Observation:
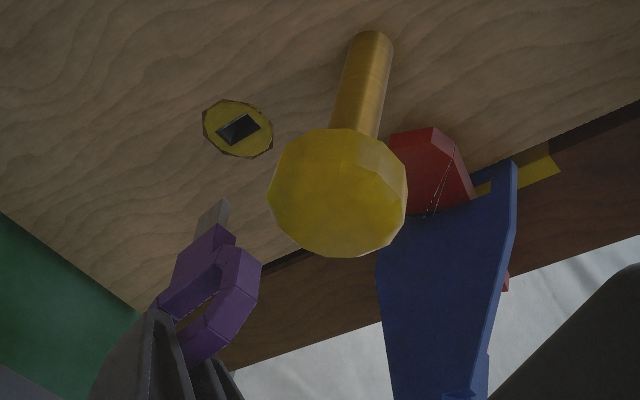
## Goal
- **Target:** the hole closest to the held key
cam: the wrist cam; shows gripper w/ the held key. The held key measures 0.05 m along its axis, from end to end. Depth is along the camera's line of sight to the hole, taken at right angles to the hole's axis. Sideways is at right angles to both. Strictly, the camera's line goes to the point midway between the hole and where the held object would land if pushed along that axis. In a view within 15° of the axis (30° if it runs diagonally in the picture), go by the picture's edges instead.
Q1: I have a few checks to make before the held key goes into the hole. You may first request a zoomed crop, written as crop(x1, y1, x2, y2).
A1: crop(110, 80, 350, 320)
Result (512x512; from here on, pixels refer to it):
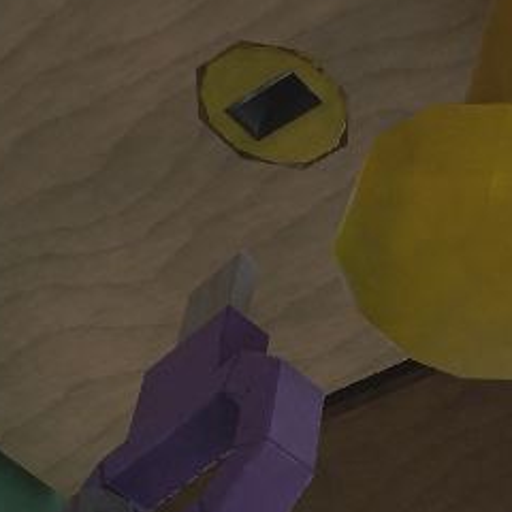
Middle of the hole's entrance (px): (272, 105)
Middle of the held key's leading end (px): (226, 269)
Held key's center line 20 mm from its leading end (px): (200, 382)
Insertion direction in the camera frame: [0.19, -0.70, 0.69]
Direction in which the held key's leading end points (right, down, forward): [0.02, -0.59, 0.81]
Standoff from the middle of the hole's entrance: 21 mm
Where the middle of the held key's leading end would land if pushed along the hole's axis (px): (275, 149)

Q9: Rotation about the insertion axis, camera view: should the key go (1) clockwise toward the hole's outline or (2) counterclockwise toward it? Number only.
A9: 1

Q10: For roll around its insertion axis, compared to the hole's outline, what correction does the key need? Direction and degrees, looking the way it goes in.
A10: Clockwise 6°

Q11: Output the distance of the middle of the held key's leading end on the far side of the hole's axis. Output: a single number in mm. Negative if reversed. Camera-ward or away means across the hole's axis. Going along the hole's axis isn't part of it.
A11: 7

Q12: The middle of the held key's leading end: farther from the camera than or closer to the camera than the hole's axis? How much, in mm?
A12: 7 mm farther

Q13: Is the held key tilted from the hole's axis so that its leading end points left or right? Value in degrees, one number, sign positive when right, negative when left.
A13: -6

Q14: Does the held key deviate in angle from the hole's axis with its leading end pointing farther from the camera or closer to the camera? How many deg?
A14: 13° farther

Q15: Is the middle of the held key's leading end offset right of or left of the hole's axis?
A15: Right

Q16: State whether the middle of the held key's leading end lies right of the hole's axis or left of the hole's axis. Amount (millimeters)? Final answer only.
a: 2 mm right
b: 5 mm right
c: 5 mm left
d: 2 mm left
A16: a
